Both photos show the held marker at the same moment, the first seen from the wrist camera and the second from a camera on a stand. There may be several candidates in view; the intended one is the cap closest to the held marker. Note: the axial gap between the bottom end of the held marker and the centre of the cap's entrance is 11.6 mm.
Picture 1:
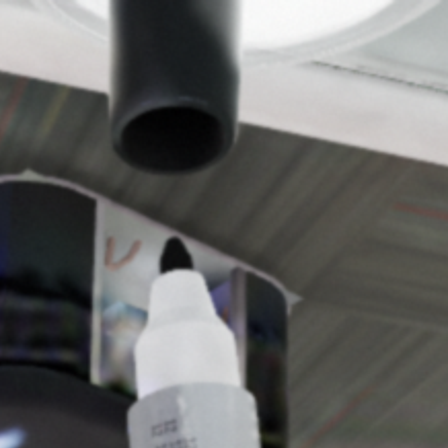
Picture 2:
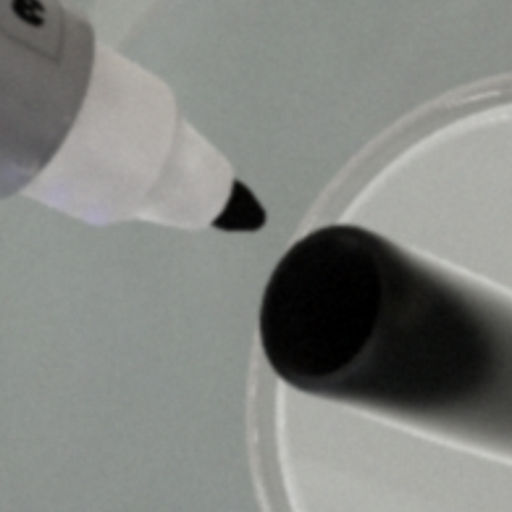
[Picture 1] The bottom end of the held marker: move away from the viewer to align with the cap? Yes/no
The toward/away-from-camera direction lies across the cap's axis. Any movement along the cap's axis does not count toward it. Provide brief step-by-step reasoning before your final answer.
Picture 1: leading end at (173, 238), cap at (173, 139)
Picture 2: leading end at (261, 221), cap at (322, 305)
Let g be the gap along the axis, d the offset away from picture 1's camera, and s the offset to the right in picture 1
s ≈ 0.2 mm
In picture 1 it looks 12.1 mm out along the axis: 0.8 g + 0.6 d = 12.1
In picture 2 it looks -4.7 mm across the axis (down is positive): -0.99 d - 0.15 s = -4.7
Solving: g = 11.6 mm, d = 4.7 mm
So: No

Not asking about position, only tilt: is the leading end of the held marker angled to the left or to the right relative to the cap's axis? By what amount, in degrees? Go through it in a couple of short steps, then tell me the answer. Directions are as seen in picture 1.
Leading end at (173, 238)
20 mm back along its center line: (187, 379)
If it were straight, that would be at (171, 378)
The difference has a component of 16.7 px to the right
At about 8.17 px/mm, that's 16.7 / 8.17 = 2.0 mm
Its rear end leans asin(2.0 / 20) = 6° that way, so its leading end points to the left
So: 6° left

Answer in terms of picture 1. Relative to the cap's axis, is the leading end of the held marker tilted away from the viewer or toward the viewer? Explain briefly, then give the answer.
Leading end at (173, 238)
20 mm back along its center line: (187, 379)
If it were straight, that would be at (171, 378)
The difference has a component of 2.7 px away from the viewer
At about 3.83 px/mm, that's 2.7 / 3.83 = 0.7 mm
Its rear end leans asin(0.7 / 20) = 2° that way, so its leading end points toward the viewer
So: Toward
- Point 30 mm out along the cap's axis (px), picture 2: (69, 205)
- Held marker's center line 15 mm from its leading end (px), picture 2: (124, 151)
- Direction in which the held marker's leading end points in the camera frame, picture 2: [0.66, 0.32, 0.68]
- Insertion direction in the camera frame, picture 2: [0.62, 0.25, 0.75]
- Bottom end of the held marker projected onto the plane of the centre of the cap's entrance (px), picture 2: (345, 259)
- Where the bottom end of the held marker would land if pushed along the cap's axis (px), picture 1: (174, 162)

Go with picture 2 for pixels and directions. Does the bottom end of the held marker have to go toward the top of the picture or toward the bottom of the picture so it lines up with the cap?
Down

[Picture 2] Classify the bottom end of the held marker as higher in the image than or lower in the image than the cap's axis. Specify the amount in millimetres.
4.7 mm higher

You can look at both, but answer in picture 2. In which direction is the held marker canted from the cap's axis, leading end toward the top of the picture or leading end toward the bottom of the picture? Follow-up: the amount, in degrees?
3° down

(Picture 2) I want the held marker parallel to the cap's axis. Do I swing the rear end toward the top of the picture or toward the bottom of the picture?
Down
